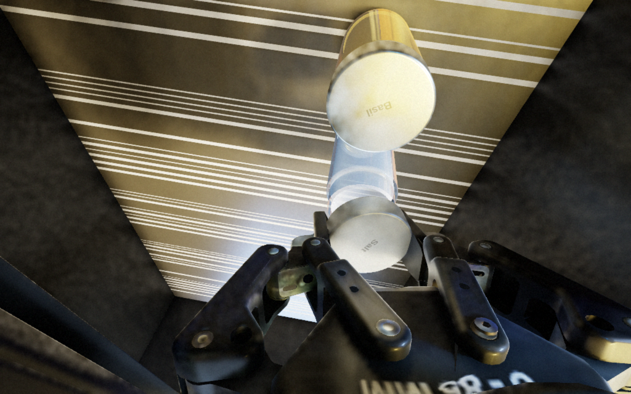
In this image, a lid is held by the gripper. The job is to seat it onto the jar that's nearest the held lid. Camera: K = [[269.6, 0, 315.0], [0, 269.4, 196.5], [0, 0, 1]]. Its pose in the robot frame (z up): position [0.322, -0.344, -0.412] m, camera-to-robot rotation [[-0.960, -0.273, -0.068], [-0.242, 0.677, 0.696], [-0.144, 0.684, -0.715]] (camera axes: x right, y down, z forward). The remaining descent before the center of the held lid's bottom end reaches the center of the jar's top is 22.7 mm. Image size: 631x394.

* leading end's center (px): [364, 228]
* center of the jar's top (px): [361, 196]
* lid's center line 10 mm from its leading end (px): [368, 241]
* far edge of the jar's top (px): [360, 219]
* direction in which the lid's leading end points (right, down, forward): [-0.04, -0.57, 0.82]
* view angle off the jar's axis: 43°
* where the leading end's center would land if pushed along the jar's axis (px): [365, 200]
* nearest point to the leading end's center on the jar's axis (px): [360, 224]
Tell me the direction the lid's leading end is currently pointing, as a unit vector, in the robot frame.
[0.14, 0.19, -0.97]
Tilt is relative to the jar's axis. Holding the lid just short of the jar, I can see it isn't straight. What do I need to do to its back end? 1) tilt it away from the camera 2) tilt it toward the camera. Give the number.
1
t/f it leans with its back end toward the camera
true
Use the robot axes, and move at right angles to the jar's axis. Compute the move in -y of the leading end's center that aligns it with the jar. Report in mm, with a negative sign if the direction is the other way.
+2
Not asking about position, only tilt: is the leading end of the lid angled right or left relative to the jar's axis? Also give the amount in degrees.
11° left
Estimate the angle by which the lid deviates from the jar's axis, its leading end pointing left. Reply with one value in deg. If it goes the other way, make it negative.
+11
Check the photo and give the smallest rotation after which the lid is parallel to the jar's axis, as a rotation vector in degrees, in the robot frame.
[-11, 8, 0]
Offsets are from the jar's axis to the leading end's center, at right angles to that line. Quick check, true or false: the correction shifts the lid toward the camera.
True
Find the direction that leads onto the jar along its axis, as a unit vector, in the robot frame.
[0.00, 0.00, -1.00]
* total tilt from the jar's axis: 14°
